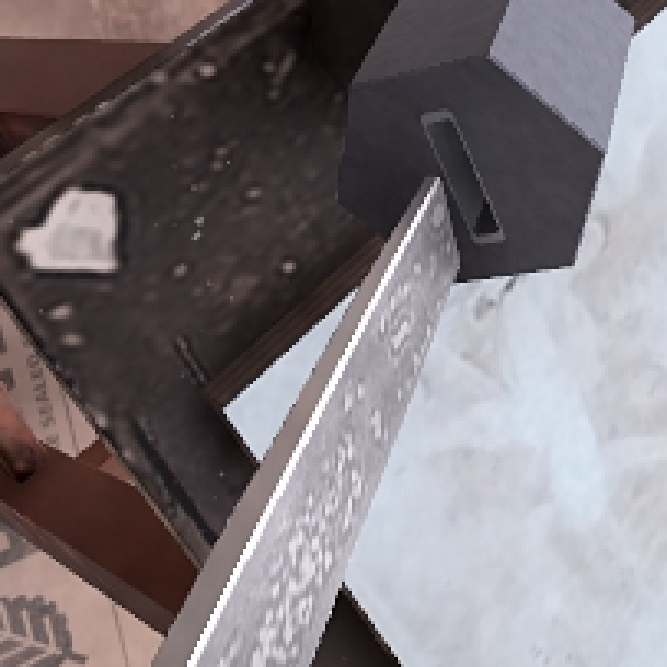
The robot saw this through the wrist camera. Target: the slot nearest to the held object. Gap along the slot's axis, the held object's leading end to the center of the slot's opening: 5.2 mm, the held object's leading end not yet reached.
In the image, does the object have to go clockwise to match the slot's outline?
No.

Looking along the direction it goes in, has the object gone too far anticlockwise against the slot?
No

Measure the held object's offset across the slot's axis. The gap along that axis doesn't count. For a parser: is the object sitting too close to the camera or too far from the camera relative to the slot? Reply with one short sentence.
It is too far from the camera.

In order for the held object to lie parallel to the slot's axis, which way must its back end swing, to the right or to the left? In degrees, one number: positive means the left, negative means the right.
-2.5

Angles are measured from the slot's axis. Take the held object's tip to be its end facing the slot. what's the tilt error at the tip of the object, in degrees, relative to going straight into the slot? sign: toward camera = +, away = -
+4.0°

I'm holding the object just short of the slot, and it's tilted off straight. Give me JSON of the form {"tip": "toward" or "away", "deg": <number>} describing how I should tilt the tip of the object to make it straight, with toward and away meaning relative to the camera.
{"tip": "away", "deg": 4.0}
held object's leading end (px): (442, 221)
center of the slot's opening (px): (463, 179)
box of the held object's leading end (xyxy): [423, 176, 461, 265]
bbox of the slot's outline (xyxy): [424, 118, 500, 236]
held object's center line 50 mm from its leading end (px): (340, 444)
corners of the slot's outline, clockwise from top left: (424, 124), (452, 118), (500, 232), (473, 236)
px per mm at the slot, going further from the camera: 4.6
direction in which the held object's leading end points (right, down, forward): [0.33, -0.56, 0.76]
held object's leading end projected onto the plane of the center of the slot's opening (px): (449, 204)
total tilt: 4.7°
